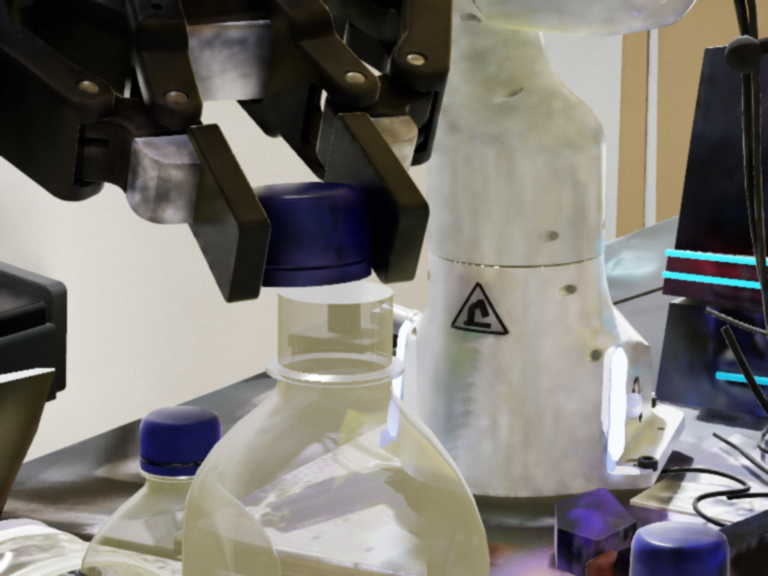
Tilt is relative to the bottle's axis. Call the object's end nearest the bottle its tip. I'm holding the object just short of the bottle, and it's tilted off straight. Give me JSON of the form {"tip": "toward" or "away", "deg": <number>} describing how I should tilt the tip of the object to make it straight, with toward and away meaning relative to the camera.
{"tip": "away", "deg": 3}
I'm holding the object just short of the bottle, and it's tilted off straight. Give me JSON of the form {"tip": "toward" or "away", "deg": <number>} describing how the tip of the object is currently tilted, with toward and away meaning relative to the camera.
{"tip": "toward", "deg": 3}
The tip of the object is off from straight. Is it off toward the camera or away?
toward
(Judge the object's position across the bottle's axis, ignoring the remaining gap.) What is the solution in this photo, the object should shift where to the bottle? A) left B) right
B
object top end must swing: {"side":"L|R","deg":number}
{"side":"R","deg":3}
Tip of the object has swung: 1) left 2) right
2
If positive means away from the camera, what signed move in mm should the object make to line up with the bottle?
+8.2 mm
